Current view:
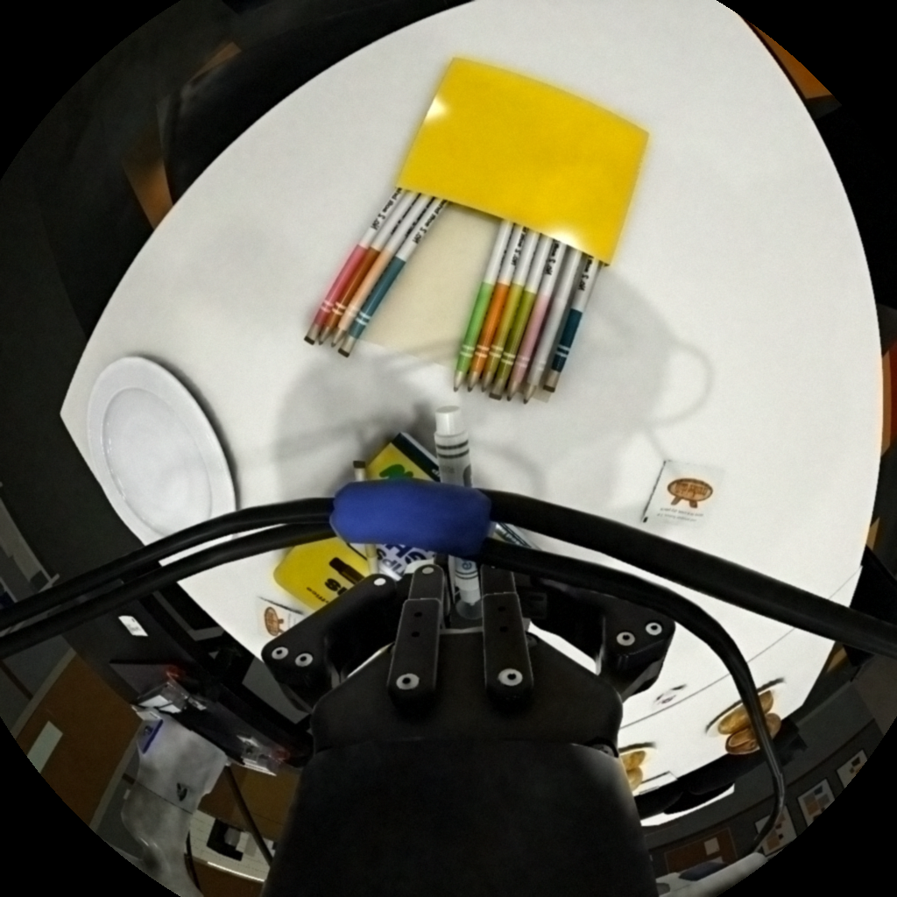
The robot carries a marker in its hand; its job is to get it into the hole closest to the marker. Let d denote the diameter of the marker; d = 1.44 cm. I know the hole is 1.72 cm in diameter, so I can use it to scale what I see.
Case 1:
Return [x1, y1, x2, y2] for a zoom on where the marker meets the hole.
[410, 550, 520, 660]
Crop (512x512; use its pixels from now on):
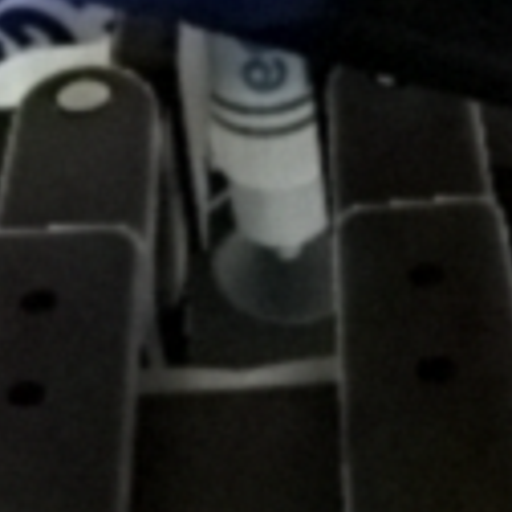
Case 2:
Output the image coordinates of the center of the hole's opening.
(288, 265)
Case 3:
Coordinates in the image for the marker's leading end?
(288, 254)
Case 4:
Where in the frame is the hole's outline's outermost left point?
(217, 260)
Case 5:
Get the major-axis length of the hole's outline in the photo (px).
142 px
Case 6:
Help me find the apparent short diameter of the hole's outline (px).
102 px
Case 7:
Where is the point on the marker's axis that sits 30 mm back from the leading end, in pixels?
(266, 72)
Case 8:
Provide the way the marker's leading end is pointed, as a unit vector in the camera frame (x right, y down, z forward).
[0.12, 0.92, 0.38]
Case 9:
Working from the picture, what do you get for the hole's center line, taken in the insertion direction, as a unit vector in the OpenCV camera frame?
[-0.02, 0.92, 0.38]
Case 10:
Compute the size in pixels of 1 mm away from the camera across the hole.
6.0
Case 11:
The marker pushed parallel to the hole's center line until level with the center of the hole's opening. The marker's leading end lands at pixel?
(288, 261)
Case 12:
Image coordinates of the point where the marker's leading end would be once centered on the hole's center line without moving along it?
(289, 258)
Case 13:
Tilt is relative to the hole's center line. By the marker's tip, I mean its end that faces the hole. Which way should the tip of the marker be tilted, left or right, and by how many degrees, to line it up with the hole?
Left, 7.9 degrees
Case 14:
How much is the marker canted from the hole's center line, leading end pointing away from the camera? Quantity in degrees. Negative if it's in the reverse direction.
0.9
